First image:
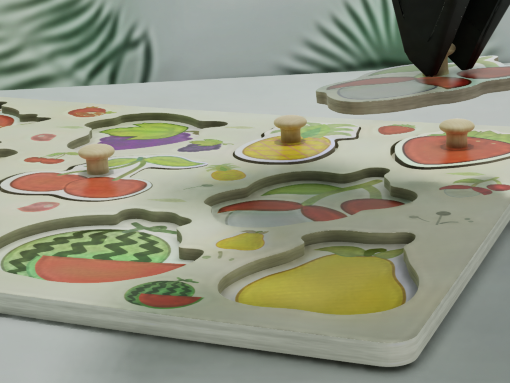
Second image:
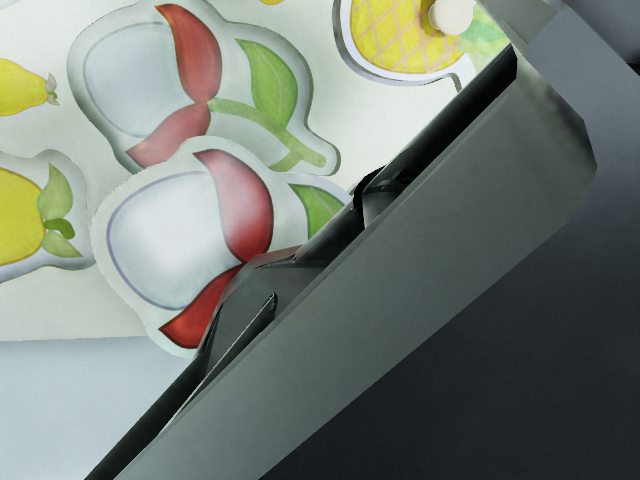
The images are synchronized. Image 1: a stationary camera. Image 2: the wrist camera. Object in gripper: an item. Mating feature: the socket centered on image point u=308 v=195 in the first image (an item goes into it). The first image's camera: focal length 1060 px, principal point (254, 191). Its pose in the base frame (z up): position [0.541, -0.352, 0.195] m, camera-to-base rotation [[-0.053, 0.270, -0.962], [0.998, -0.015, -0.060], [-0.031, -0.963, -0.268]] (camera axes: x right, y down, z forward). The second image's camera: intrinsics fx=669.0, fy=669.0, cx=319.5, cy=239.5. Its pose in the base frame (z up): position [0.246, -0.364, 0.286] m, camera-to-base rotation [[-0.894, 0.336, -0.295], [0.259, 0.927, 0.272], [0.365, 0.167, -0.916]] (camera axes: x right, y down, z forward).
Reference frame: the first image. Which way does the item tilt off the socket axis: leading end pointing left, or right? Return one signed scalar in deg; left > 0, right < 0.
-5

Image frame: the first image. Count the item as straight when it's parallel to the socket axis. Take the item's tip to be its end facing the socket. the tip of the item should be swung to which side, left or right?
left

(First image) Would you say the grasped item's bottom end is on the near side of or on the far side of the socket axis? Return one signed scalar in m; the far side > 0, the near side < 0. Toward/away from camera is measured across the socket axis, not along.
-0.0074

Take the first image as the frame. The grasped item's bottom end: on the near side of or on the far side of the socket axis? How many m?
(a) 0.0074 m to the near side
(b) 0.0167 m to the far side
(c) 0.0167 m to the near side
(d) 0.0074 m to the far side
a

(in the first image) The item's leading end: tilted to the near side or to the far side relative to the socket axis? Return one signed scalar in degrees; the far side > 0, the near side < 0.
-1

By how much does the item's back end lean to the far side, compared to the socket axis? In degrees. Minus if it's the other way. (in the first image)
1

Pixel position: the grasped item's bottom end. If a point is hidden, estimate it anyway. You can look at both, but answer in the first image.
(425, 88)

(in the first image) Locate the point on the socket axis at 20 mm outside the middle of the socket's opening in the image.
(307, 136)

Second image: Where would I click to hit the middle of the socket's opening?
(213, 108)

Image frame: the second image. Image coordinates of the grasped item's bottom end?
(257, 268)

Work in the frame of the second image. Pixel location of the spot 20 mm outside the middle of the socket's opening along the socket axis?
(230, 107)

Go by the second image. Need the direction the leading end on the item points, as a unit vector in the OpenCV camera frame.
[-0.36, -0.09, 0.93]

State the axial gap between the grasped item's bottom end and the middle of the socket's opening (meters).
0.0364

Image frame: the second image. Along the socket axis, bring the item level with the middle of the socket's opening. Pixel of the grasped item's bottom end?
(221, 242)

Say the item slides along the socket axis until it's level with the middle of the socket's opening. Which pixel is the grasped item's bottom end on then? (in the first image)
(423, 202)
